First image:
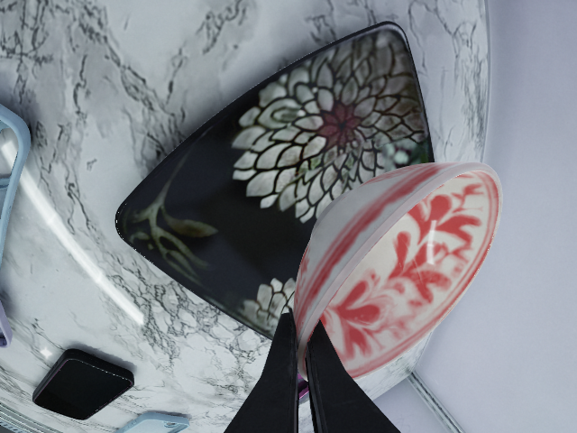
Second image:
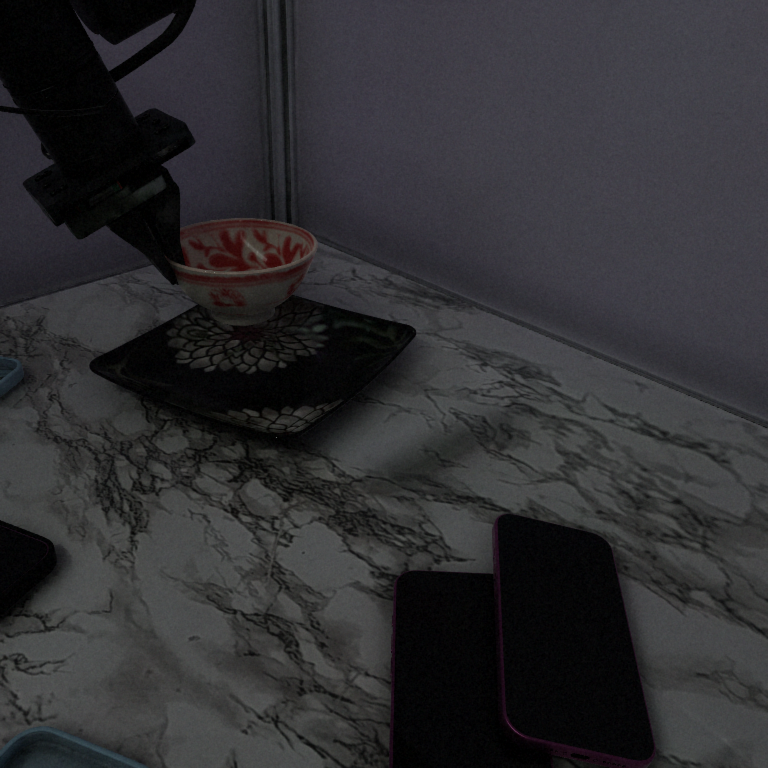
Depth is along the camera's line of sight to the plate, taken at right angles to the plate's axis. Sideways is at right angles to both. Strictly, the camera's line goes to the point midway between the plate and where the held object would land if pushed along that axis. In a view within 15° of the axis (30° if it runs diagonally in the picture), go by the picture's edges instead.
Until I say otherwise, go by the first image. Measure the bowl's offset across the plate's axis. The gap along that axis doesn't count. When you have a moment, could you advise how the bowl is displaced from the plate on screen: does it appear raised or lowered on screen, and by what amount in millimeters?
Raised, 2.3 mm

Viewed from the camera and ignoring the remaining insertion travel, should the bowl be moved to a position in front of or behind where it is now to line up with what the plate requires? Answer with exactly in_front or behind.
behind

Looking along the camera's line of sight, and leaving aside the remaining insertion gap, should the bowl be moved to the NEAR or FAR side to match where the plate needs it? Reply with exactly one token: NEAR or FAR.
FAR

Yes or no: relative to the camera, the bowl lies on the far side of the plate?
No
